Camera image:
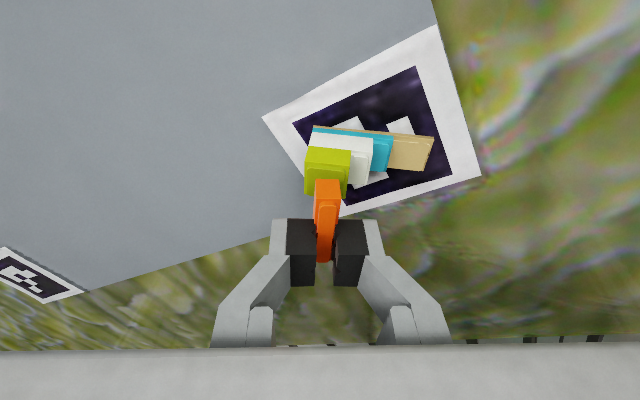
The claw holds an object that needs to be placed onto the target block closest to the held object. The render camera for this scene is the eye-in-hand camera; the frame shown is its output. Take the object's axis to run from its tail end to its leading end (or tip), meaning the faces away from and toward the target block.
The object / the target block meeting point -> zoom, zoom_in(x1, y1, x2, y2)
zoom_in(260, 140, 390, 270)
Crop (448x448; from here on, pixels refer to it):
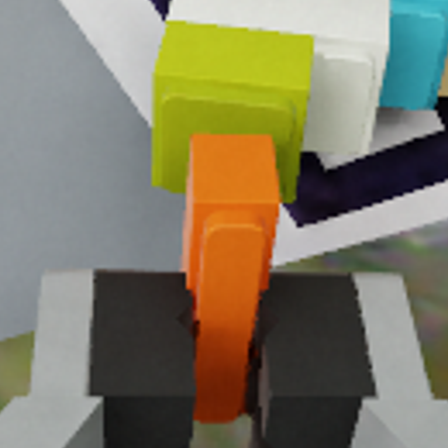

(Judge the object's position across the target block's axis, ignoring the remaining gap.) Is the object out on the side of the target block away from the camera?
Yes

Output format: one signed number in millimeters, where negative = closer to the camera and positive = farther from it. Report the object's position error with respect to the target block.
8.9

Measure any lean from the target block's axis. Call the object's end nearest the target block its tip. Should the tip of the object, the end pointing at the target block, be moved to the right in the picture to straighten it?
Yes

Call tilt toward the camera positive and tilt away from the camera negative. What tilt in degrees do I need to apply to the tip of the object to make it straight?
+2°

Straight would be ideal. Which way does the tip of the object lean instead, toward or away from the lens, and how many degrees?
Away from the lens, 2°

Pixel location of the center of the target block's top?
[224, 153]

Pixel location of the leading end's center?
[219, 250]

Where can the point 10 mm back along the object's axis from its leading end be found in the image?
[223, 323]

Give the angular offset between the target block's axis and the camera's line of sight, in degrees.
41°

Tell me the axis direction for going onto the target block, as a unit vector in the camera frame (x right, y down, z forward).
[0.13, -0.68, 0.72]

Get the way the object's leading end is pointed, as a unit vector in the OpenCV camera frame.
[-0.04, -0.68, 0.73]

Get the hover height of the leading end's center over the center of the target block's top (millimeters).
5.4 mm

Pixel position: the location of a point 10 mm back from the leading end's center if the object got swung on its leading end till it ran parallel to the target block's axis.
[207, 322]

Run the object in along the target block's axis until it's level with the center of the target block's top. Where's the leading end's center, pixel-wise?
[225, 215]
